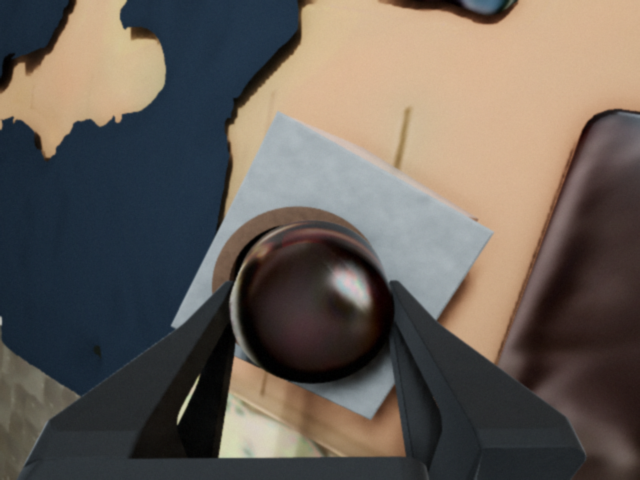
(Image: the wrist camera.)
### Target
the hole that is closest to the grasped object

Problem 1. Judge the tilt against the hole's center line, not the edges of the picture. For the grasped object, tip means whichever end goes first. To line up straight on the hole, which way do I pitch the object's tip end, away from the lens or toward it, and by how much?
Away from the lens, 7°
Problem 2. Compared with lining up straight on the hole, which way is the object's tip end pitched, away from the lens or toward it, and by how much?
Toward the lens, 7°
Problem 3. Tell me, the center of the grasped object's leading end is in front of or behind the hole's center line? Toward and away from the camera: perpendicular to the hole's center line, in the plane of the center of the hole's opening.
in front
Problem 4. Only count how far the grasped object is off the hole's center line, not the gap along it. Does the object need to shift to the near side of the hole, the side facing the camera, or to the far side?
far
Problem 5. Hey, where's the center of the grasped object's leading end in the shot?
(312, 288)
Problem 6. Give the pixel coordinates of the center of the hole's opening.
(298, 291)
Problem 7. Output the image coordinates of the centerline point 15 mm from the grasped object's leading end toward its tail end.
(311, 310)
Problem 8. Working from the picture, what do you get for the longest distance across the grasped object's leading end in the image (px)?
147
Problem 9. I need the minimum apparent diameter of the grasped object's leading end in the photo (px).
131
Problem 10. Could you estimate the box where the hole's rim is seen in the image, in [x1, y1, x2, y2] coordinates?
[229, 223, 367, 353]
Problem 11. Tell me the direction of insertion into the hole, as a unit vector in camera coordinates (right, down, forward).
[-0.01, -0.25, 0.97]
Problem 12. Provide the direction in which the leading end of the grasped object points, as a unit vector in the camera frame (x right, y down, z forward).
[-0.01, -0.36, 0.93]
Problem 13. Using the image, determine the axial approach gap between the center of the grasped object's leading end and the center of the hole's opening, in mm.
11.3
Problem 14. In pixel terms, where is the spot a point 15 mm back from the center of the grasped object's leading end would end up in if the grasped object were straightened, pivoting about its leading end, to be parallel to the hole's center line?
(312, 305)
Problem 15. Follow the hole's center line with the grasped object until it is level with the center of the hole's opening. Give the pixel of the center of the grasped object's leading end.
(312, 278)
